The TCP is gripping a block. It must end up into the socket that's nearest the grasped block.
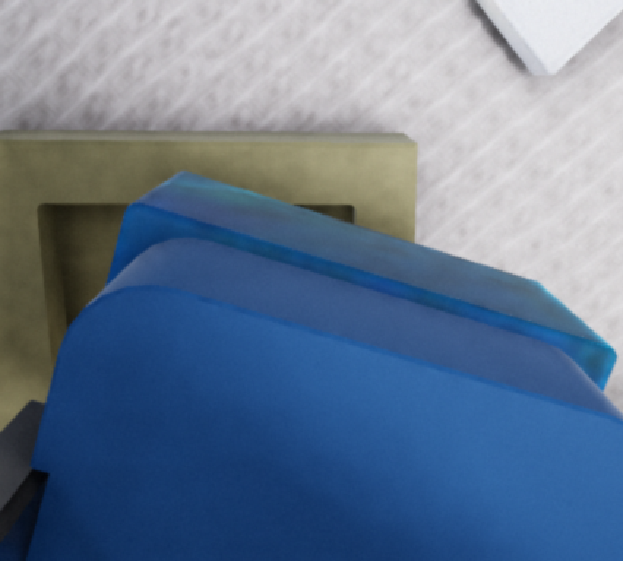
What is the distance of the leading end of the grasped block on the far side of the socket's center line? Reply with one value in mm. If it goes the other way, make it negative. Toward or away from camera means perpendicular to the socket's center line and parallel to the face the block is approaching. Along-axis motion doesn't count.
-8.9
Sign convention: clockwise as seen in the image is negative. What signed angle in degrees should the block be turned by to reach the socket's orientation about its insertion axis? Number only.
18
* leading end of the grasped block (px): (310, 400)
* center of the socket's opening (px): (204, 352)
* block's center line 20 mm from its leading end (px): (309, 453)
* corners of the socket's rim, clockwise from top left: (36, 203), (356, 204), (353, 484), (64, 490)
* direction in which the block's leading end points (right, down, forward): [-0.07, -0.24, 0.97]
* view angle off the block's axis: 23°
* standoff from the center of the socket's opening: 35.1 mm
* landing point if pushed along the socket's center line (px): (312, 336)
